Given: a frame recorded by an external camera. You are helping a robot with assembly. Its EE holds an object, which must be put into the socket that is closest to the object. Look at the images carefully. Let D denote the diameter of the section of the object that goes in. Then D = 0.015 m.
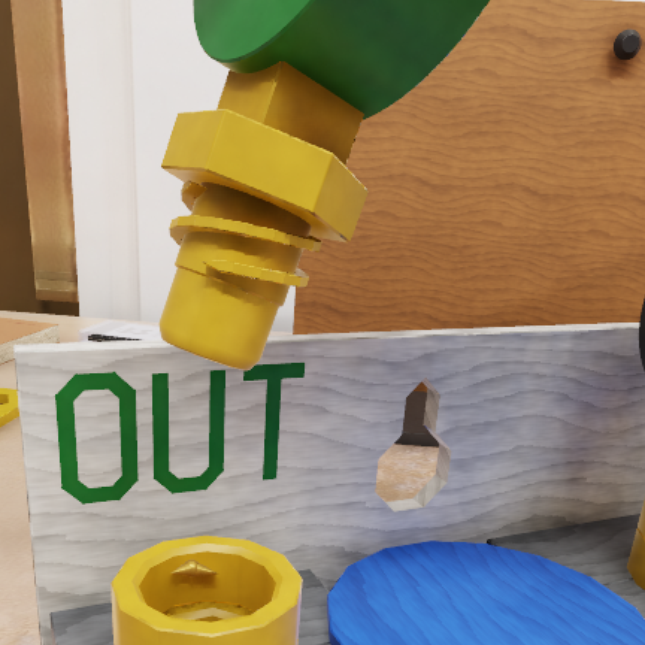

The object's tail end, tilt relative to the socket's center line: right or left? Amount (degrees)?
Right, 18°
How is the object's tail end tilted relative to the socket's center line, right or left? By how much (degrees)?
Right, 18°
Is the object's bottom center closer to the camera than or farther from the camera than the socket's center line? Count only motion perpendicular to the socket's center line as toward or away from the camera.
Farther
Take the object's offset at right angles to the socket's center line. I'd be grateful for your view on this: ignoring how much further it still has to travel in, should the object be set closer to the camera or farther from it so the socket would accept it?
closer
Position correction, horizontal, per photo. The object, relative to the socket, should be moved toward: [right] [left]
Right
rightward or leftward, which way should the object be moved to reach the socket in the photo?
rightward
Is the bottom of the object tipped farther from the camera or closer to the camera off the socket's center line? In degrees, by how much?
Closer, 10°
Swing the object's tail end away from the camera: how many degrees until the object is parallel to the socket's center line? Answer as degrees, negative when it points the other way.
-10
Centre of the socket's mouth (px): (208, 579)
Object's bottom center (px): (205, 355)
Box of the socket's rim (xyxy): [136, 545, 277, 618]
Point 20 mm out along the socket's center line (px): (210, 461)
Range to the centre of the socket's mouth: 11.9 cm
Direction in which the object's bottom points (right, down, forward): [-0.35, 0.92, 0.17]
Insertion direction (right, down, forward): [-0.06, 0.92, 0.38]
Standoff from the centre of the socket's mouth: 35.4 mm
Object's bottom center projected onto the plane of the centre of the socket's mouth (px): (203, 572)
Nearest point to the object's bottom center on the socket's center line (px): (211, 359)
